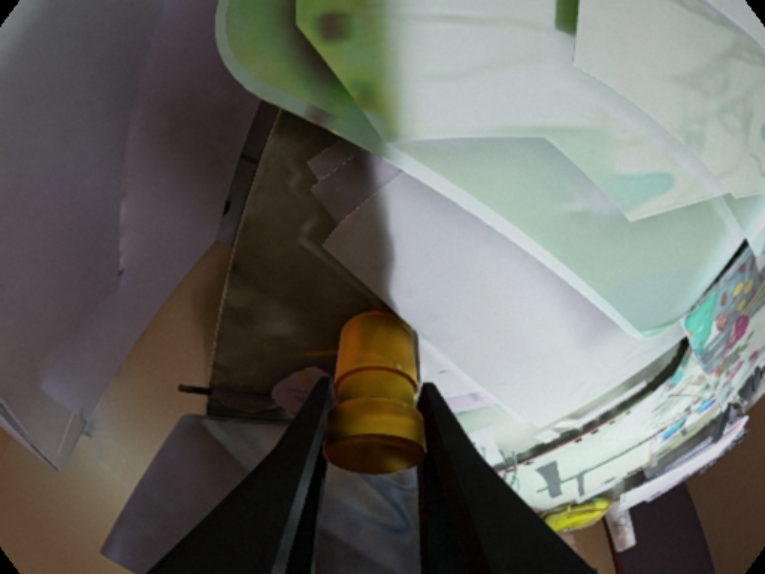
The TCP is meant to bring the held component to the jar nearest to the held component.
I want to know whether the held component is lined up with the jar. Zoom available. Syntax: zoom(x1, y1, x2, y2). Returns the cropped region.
zoom(300, 330, 450, 480)
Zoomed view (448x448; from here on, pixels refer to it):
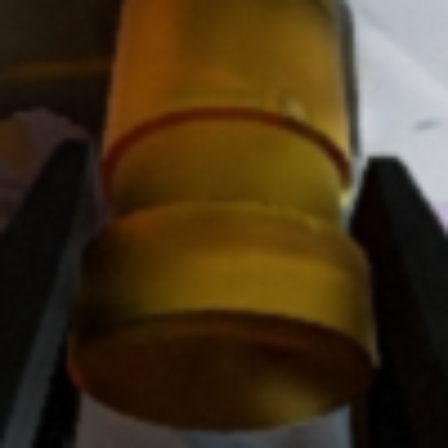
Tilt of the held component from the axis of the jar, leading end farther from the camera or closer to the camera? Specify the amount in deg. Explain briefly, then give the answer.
If it were straight, the held component would be seen about 60° from end-on
It's seen about 60° from end-on
Its tail end leans 60 - 60 = 0°
Answer: 0 degrees
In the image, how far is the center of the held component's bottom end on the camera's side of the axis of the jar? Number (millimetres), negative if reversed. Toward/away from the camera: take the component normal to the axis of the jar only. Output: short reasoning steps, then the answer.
Leading end at (223, 281), jar at (224, 266)
Gap along the axis ≈ 3.1 mm
Pushed straight on, it lands at (224, 255)
Its miss has a component of 10.9 px closer to the camera
Scale that way ≈ 5.0 px/mm
Offset = 10.9 / 5.0 = 2.2 mm
Answer: 2.2
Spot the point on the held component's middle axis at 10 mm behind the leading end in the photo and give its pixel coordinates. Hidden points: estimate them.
(221, 371)
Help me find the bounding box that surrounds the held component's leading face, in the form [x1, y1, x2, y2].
[78, 200, 368, 344]
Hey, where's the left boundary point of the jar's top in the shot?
(103, 261)
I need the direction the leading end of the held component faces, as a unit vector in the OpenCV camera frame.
[0.00, -0.58, 0.82]
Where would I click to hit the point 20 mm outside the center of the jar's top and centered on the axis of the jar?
(221, 447)
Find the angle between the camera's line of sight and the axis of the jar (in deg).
59 degrees
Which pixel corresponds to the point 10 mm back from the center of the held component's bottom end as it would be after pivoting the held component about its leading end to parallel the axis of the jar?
(222, 372)
